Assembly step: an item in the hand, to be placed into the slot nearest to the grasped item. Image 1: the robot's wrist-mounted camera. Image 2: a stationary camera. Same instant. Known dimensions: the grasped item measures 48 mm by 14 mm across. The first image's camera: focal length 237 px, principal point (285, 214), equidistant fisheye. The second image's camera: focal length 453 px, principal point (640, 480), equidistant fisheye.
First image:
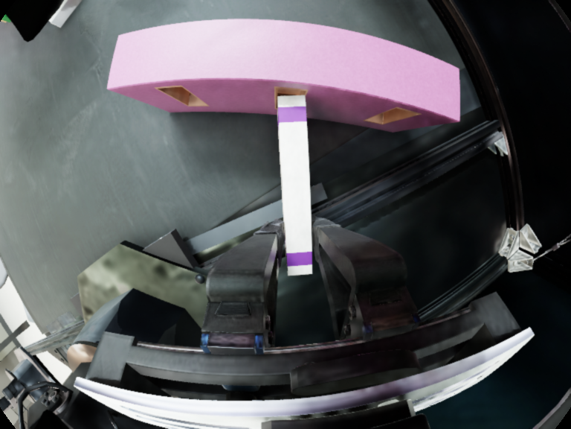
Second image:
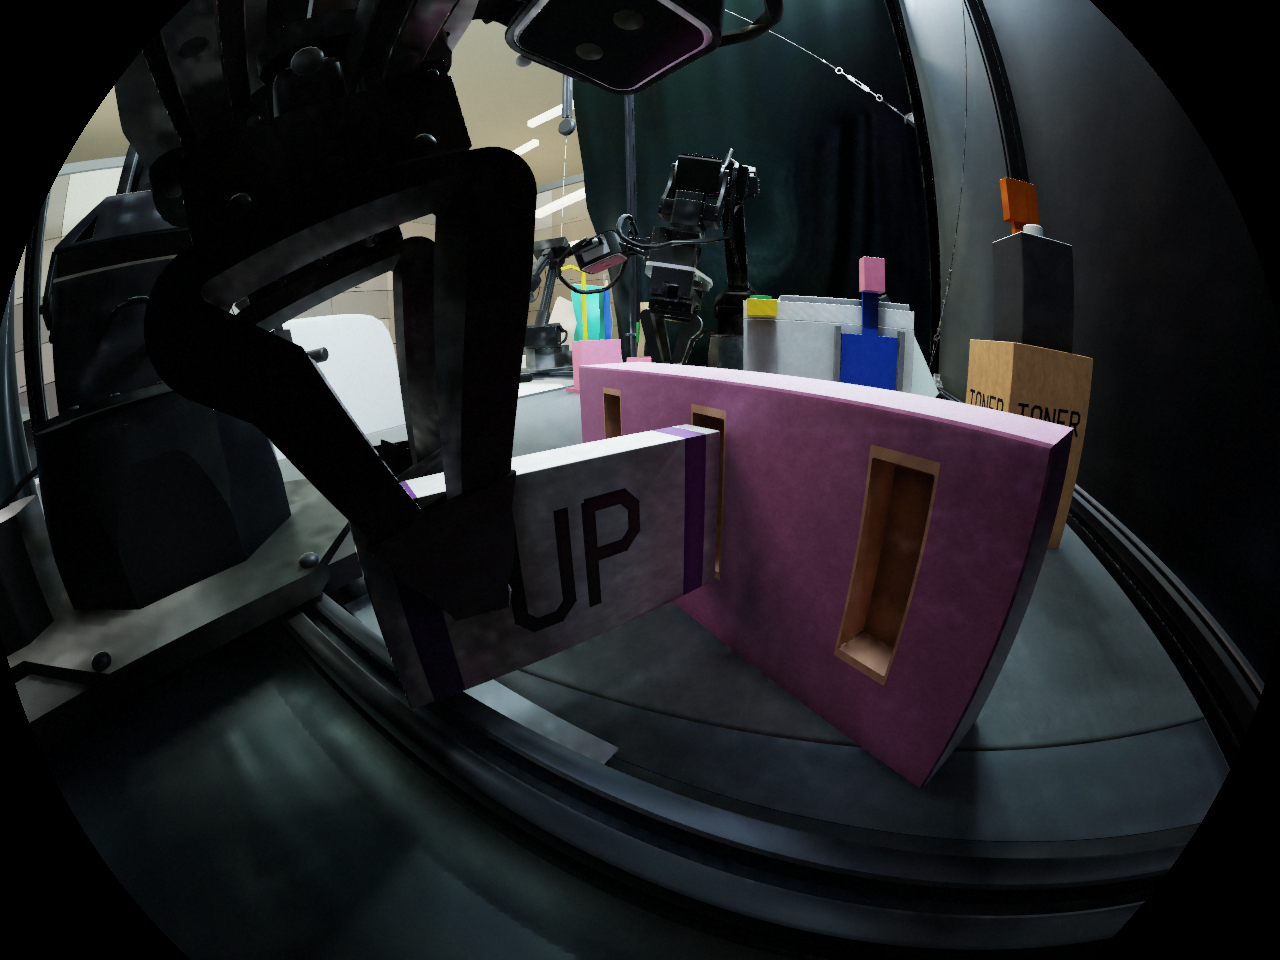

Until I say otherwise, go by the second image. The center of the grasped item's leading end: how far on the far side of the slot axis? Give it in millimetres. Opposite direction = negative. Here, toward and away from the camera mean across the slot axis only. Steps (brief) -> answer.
The second image: leading end at (701, 504), slot at (706, 493)
The first image: leading end at (288, 105), slot at (288, 100)
Let g be the gap along the axis, d the offset away from the second image's camera, and s the offset downward in the second image
s ≈ 2.7 mm
In the second image it looks 2.2 mm out along the axis: 0.81 g + 0.58 d - 0.01 s = 2.2
In the first image it looks 0.5 mm across the axis (right is positive): -0.92 d + 0.4 s = 0.5
Solving: g = 2.3 mm, d = 0.6 mm
Final answer: 0.6
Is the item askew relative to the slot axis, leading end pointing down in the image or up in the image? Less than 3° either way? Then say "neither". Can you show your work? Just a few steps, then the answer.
Leading end at (701, 504)
50 mm back along its center line: (557, 552)
If it were straight, that would be at (545, 542)
The difference has a component of 12.1 px down in the image
At about 3.96 px/mm, that's 12.1 / 3.96 = 3.1 mm
Its rear end leans asin(3.1 / 50) = 4° that way, so its leading end points up in the image
Final answer: up
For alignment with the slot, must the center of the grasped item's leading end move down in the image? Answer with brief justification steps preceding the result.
Leading end at (701, 504), slot at (706, 493)
Gap along the axis ≈ 2.3 mm
Pushed straight in, it lands at (707, 502)
Its miss has a component of 8.8 px down in the image
Scale that way ≈ 3.23 px/mm
Offset = 8.8 / 3.23 = 2.7 mm
Final answer: no
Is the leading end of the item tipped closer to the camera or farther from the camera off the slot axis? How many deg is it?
farther, 8°
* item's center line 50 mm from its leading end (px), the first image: (293, 187)
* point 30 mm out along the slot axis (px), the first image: (283, 150)
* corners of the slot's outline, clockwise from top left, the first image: (275, 88), (306, 91), (297, 110), (276, 108)
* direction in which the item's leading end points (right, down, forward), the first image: [-0.06, -0.97, -0.23]
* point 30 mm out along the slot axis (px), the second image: (620, 514)
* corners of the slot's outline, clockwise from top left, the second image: (692, 412), (724, 419), (718, 572), (691, 555)
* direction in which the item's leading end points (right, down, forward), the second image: [0.78, -0.21, 0.59]
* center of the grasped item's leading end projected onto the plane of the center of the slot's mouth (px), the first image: (289, 102)
